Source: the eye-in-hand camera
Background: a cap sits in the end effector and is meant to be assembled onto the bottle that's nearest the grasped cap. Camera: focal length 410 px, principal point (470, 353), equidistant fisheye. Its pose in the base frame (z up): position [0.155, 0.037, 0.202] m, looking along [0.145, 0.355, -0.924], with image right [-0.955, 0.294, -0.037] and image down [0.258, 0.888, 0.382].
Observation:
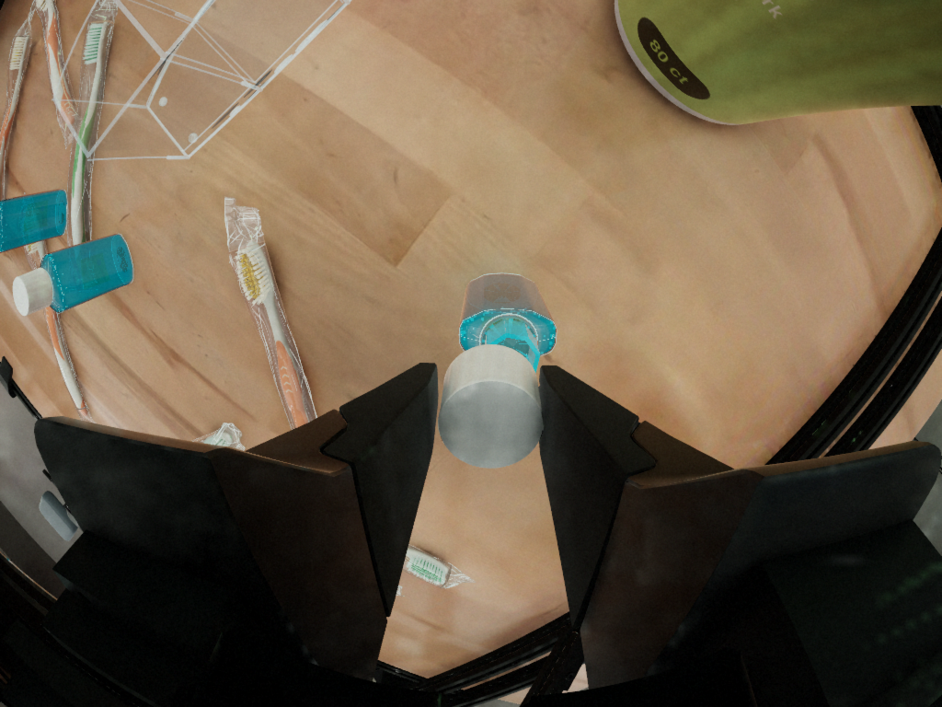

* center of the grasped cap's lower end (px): (490, 387)
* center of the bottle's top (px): (511, 359)
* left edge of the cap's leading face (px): (444, 390)
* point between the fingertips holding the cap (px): (491, 390)
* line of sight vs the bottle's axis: 24°
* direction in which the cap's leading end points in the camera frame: [0.04, -0.38, 0.92]
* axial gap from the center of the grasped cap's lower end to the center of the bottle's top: 27.2 mm
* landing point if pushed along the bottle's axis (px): (490, 346)
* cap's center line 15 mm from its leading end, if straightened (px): (491, 419)
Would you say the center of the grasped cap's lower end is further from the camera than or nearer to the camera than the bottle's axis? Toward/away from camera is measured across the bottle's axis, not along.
nearer
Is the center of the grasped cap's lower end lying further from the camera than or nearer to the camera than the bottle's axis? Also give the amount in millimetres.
nearer, 5.0 mm
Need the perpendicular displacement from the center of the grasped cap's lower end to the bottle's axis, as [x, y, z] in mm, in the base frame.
[-5.2, 6.1, 0.0]
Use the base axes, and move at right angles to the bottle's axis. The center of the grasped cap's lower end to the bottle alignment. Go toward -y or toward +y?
+y
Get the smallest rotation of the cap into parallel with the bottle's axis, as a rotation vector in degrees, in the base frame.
[0, 0, 0]
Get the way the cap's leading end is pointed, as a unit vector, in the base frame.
[0.00, 0.00, -1.00]
